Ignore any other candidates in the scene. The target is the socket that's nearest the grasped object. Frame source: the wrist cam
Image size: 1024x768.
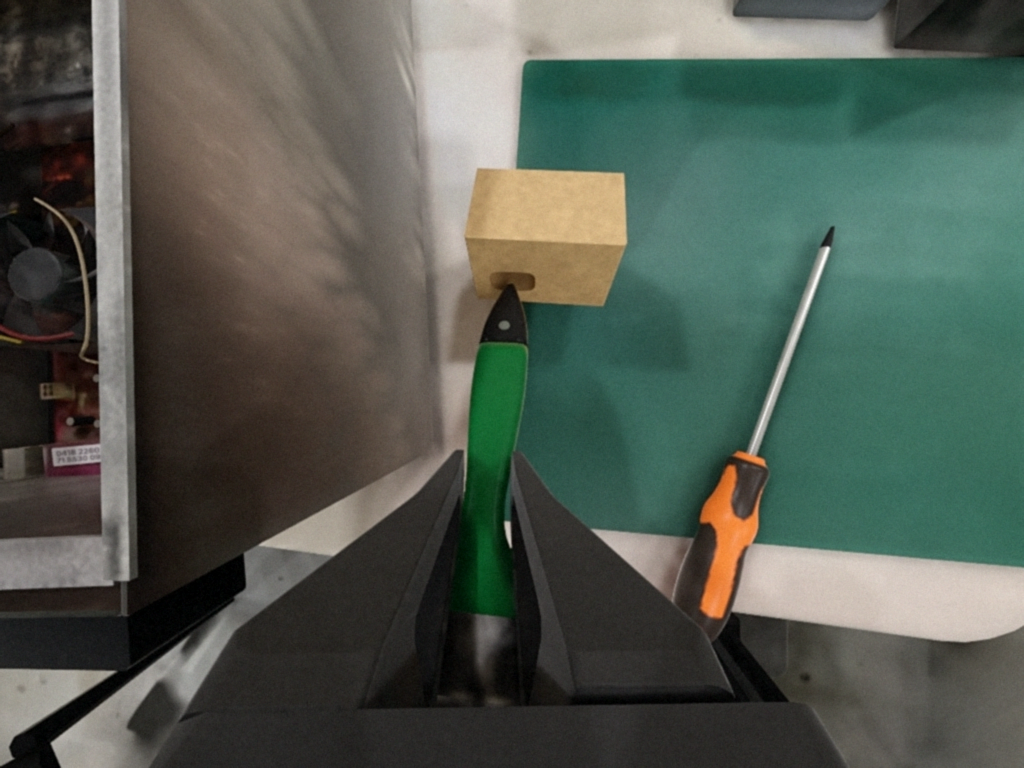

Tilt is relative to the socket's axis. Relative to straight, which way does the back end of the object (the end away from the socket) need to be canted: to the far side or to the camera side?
Far side

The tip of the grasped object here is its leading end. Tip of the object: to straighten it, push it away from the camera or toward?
Toward

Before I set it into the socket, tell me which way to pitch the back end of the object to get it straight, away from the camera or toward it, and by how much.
Away from the camera by 7°
